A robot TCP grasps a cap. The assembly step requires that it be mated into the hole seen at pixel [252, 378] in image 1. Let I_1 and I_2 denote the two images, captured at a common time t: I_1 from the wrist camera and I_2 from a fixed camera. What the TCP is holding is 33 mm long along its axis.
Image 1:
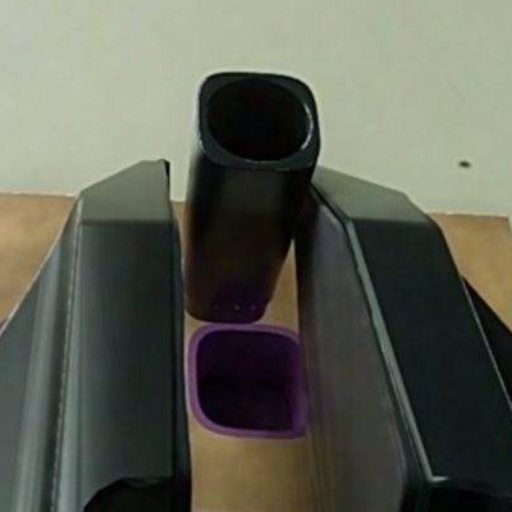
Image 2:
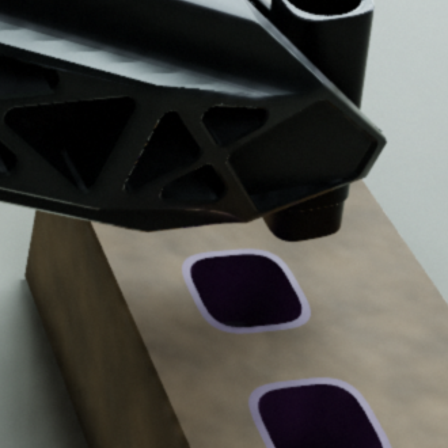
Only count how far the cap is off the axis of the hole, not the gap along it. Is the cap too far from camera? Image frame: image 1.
Yes
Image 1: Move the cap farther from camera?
No
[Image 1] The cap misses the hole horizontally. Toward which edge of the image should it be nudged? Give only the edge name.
right
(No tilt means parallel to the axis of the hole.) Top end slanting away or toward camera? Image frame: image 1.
toward
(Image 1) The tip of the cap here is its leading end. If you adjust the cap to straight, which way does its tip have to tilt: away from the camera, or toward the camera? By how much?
Toward the camera, 7.1 degrees
